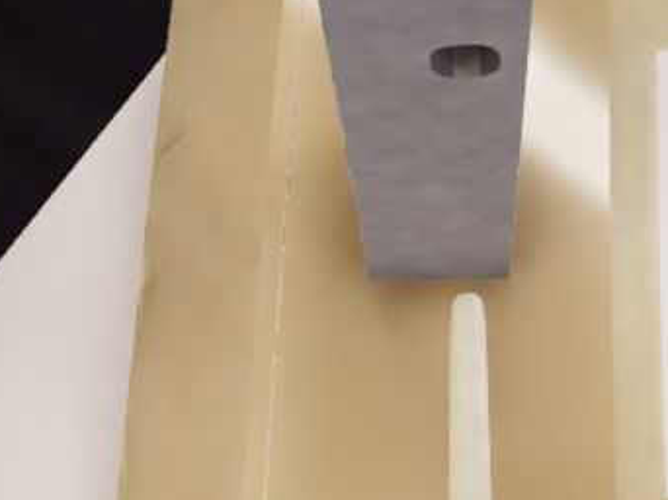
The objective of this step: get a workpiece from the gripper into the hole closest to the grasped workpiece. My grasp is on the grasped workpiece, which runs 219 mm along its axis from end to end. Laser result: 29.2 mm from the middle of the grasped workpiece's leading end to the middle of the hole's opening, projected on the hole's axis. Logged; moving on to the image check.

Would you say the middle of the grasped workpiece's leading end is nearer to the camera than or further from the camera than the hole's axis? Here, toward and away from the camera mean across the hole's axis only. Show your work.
Leading end at (467, 298), hole at (465, 61)
Gap along the axis ≈ 29.2 mm
Pushed straight in, it lands at (463, 54)
Its miss has a component of 7.6 px nearer to the camera
Scale that way ≈ 4.25 px/mm
Offset = 7.6 / 4.25 = 1.8 mm
Answer: nearer

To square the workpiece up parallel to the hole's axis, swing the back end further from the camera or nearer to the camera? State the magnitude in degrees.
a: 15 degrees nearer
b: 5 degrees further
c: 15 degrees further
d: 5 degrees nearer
c

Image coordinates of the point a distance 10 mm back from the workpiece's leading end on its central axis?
(468, 381)

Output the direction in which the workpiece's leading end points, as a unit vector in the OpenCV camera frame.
[-0.01, -0.78, 0.63]

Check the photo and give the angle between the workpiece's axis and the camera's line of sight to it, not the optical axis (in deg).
56 degrees

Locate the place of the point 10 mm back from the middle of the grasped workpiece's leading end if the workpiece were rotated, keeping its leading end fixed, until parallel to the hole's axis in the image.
(469, 391)

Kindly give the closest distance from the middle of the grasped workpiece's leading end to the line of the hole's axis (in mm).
1.8 mm
